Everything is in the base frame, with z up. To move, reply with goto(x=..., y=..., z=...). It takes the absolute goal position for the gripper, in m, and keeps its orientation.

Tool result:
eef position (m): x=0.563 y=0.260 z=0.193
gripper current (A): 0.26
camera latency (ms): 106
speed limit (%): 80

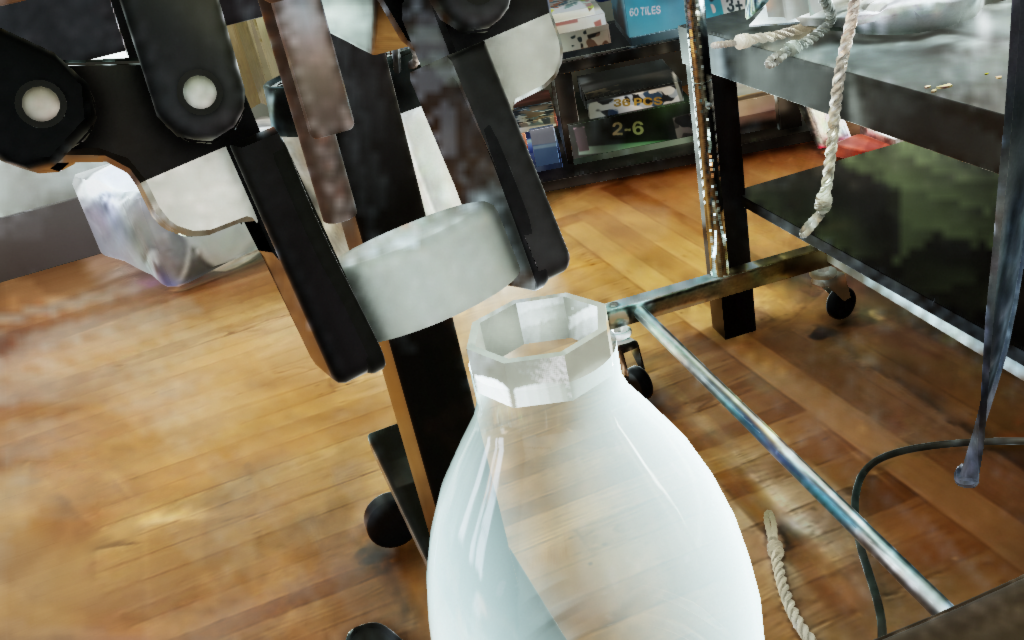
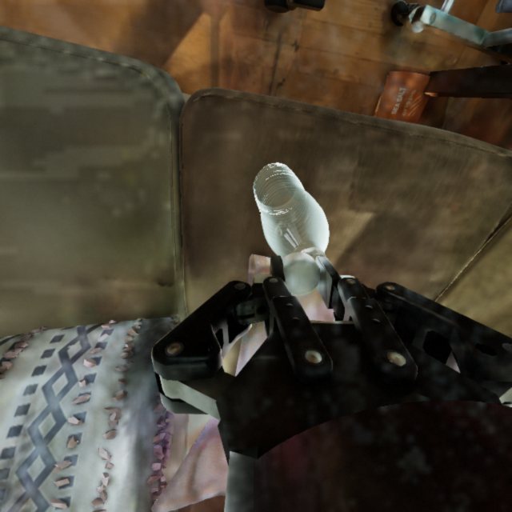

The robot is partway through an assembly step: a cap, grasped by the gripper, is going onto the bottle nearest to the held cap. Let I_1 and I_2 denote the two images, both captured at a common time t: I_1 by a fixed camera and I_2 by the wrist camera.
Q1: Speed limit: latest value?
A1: 80%

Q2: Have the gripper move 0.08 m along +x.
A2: goto(x=0.643, y=0.260, z=0.193)
